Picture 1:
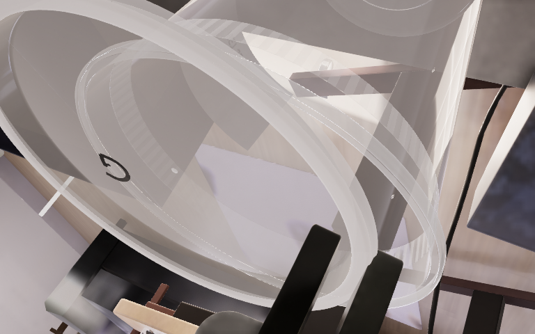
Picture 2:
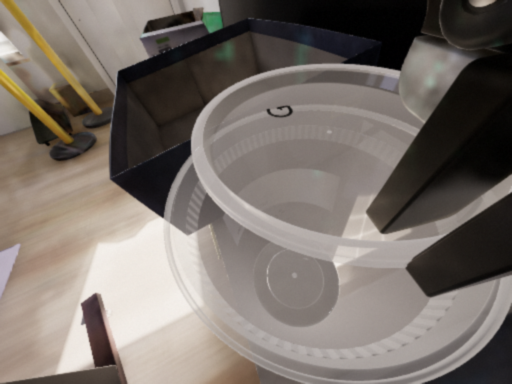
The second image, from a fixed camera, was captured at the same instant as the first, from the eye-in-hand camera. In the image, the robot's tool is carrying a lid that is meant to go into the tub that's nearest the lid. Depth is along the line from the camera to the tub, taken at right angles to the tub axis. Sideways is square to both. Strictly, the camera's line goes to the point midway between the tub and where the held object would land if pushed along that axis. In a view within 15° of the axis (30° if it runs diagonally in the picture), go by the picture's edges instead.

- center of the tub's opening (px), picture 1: (243, 205)
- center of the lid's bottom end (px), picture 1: (175, 169)
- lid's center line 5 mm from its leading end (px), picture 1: (165, 182)
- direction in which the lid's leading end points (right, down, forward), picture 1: [0.44, -0.72, 0.54]
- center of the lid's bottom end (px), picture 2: (329, 132)
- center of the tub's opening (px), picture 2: (307, 179)
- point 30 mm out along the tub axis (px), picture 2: (316, 106)
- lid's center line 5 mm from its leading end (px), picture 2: (332, 122)
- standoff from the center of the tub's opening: 6.3 mm
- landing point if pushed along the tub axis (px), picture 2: (326, 144)
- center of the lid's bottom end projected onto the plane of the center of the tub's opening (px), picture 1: (187, 152)
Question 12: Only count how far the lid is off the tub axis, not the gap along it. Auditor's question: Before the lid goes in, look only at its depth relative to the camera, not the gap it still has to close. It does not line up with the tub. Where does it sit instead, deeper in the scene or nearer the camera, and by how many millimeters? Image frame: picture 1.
Nearer the camera, 9.3 mm
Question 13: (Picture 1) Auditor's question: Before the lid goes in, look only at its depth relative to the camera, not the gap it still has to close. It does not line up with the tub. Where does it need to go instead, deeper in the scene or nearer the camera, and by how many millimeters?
Deeper in the scene, 9.3 mm
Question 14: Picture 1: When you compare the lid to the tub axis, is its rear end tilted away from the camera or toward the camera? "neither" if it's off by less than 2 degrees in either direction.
toward
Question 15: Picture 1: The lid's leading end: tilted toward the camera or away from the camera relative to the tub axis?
away
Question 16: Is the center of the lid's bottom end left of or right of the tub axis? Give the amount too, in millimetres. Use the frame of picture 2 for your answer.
right, 5.4 mm
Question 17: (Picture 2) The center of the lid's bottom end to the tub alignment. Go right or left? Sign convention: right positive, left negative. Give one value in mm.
-5.4
